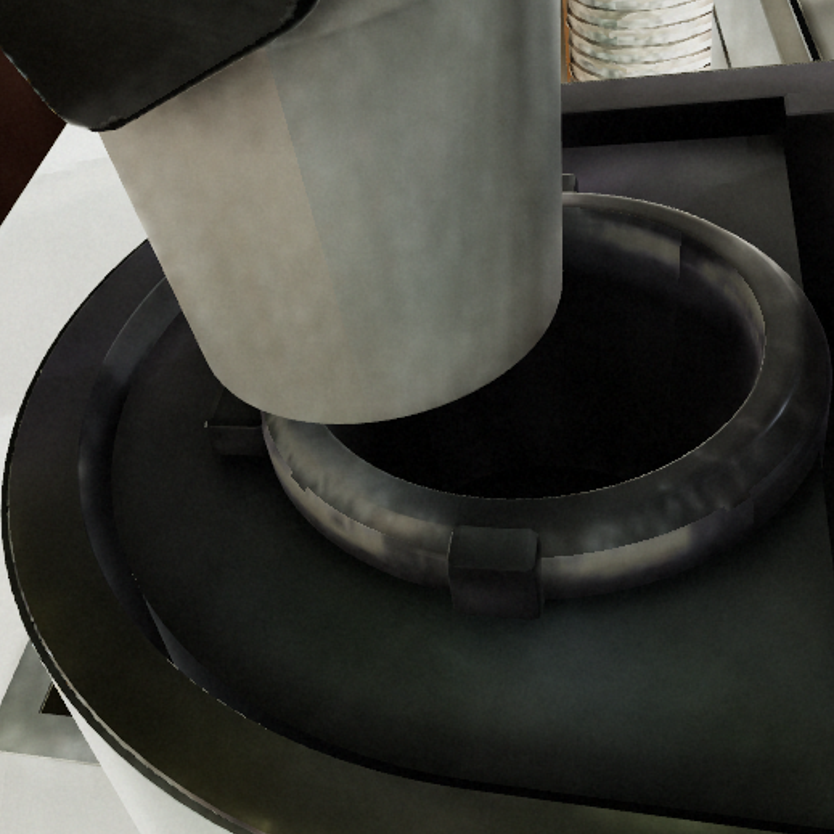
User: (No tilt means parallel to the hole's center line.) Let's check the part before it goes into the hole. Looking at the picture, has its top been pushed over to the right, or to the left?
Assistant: Left

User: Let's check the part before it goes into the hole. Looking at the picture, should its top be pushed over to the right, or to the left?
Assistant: Right

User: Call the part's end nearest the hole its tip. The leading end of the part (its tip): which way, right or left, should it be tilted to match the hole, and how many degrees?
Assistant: Left, 2°

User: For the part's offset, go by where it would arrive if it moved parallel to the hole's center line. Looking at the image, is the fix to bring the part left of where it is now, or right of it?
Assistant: The fix is to bring it right.

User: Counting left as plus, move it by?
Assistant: -14.1 mm
